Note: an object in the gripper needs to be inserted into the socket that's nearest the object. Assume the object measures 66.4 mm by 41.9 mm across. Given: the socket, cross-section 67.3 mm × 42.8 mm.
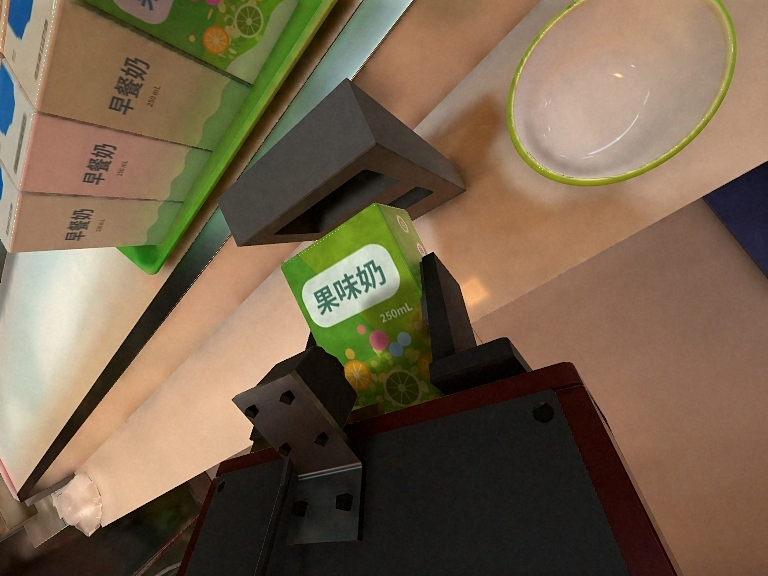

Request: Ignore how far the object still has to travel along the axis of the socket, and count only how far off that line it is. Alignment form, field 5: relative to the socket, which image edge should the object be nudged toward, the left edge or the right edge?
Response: Right edge
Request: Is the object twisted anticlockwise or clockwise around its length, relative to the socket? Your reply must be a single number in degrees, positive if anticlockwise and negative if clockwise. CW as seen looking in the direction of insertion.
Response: -3
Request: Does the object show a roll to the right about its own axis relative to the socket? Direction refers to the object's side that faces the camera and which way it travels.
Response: Yes
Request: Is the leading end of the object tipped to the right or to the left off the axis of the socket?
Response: Left
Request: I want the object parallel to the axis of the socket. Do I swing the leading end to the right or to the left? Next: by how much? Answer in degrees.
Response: Right, 2°
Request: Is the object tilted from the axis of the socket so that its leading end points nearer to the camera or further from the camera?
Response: Further
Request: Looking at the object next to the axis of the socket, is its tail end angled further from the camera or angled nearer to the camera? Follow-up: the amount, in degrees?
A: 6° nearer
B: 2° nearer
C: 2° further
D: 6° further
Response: B
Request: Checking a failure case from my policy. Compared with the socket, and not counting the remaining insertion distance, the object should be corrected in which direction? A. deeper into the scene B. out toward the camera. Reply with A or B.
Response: A
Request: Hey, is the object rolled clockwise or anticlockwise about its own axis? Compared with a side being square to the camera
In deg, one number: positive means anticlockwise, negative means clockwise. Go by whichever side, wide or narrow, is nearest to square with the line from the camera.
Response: 28
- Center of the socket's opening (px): [337, 207]
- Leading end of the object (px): [343, 236]
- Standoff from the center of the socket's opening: 17 mm
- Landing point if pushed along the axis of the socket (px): [330, 207]
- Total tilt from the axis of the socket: 2°
